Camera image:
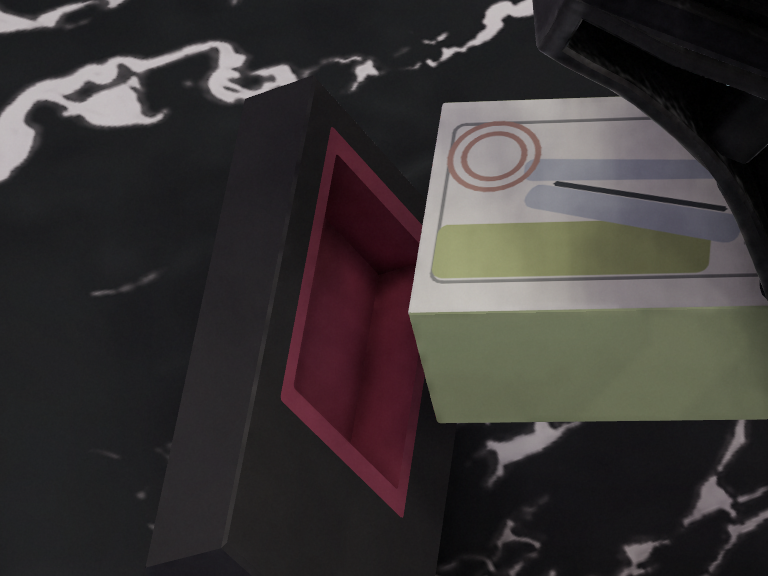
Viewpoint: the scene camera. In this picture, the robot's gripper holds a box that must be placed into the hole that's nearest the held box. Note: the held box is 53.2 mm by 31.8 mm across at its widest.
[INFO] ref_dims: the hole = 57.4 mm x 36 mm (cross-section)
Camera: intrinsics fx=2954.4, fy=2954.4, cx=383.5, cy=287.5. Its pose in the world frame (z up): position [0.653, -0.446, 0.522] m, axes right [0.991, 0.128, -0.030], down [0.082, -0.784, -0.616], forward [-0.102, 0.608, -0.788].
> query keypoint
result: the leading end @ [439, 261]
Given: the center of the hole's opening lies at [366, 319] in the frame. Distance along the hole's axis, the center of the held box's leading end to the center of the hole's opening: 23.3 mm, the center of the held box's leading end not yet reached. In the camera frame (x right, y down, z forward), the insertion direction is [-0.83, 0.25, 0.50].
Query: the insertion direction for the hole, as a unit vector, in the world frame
[-0.86, 0.00, -0.52]

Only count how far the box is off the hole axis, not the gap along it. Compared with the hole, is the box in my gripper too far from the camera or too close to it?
It's too close to the camera.

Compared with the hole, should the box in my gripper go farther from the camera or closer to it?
It should go farther from the camera.

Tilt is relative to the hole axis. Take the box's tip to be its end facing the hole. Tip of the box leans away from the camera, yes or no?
No

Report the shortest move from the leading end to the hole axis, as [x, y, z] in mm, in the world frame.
[5.3, 0.6, -8.7]

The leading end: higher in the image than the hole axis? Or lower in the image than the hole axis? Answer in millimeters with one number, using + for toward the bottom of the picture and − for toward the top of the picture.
-6.7

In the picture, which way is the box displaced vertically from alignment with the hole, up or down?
Up

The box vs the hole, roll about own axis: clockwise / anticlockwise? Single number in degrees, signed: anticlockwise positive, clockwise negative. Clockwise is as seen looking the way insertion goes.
-2.8
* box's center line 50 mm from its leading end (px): [704, 255]
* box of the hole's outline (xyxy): [293, 152, 433, 490]
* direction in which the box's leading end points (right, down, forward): [-0.98, 0.02, 0.22]
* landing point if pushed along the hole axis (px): [337, 292]
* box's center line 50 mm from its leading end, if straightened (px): [673, 190]
